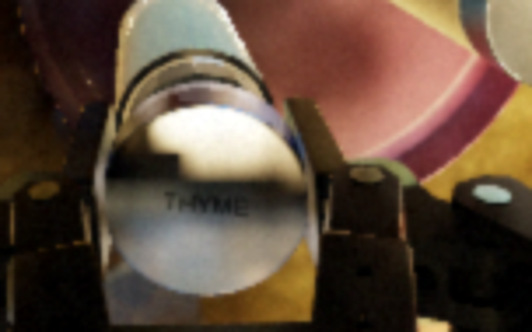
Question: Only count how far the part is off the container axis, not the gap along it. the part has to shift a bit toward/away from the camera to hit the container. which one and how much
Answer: away, 1.7 mm
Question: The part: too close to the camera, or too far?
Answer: Too close
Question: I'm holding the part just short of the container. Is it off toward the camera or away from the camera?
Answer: It's off toward the camera.
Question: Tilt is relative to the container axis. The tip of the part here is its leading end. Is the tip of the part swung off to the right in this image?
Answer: Yes.
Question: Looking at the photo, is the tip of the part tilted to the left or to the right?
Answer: To the right.
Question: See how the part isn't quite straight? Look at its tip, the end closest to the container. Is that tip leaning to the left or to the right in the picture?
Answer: Right
